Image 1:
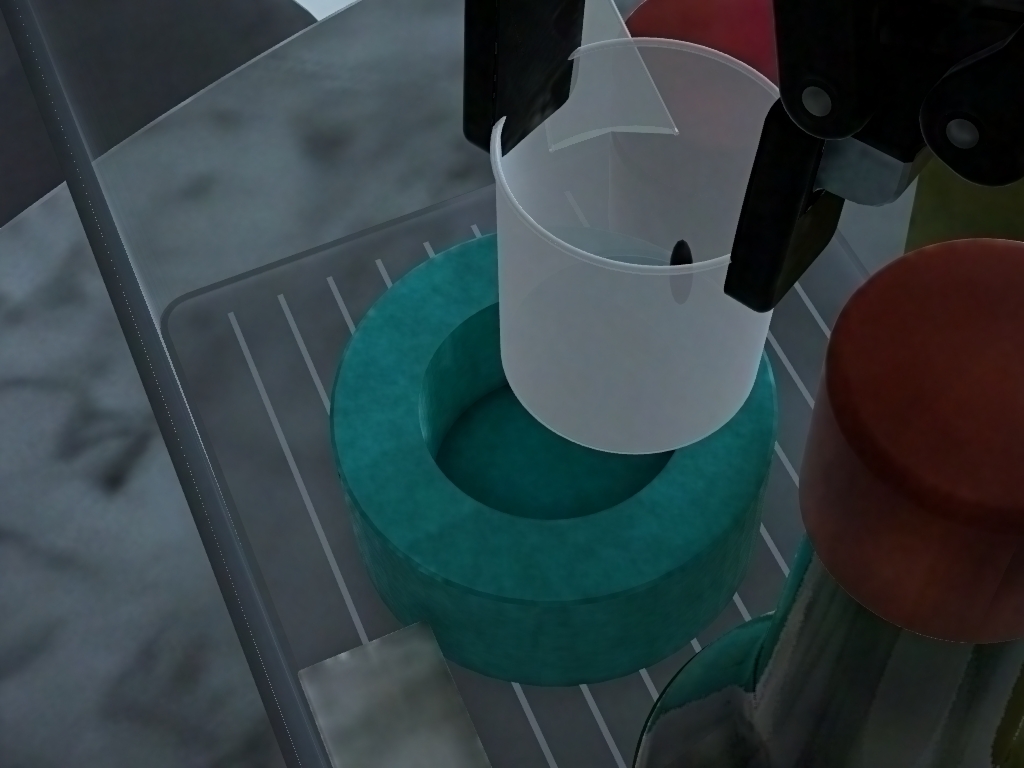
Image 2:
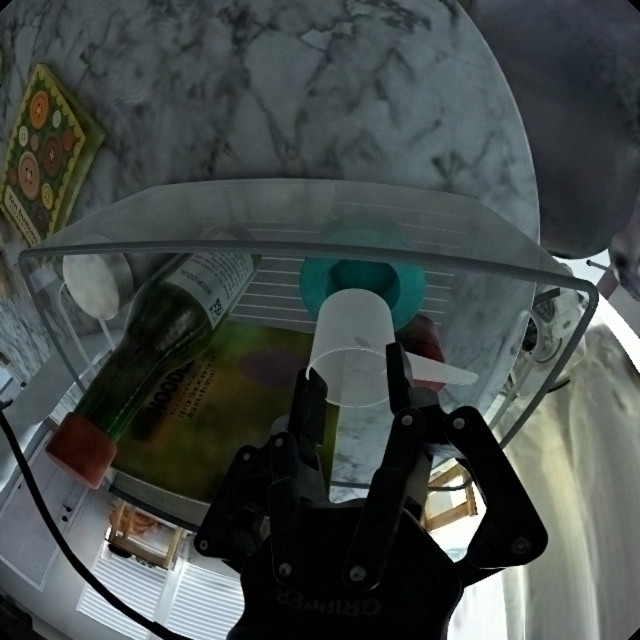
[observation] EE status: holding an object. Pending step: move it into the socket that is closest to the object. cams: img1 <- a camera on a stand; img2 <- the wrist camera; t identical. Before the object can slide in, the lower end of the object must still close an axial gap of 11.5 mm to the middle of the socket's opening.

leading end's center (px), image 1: (629, 349)
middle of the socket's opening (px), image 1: (552, 400)
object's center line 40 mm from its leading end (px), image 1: (647, 189)
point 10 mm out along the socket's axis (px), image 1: (551, 369)
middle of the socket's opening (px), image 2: (362, 289)
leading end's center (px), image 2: (355, 317)
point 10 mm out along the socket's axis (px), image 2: (361, 298)
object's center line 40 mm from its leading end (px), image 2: (353, 367)
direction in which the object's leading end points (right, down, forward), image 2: [0.11, -0.64, 0.76]
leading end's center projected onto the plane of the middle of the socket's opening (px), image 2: (355, 307)
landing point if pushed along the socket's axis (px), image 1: (628, 386)
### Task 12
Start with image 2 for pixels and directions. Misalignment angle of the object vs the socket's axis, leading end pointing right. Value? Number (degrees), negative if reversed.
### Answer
-2
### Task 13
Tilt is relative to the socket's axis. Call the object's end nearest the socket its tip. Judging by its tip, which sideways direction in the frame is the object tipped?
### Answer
Left
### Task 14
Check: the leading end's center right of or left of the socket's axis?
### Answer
left
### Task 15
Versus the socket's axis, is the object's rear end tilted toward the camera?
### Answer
no
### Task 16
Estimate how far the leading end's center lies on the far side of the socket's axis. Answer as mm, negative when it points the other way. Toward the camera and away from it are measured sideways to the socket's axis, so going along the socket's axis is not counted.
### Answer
13.2
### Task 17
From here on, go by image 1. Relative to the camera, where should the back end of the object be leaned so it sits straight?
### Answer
Toward the camera
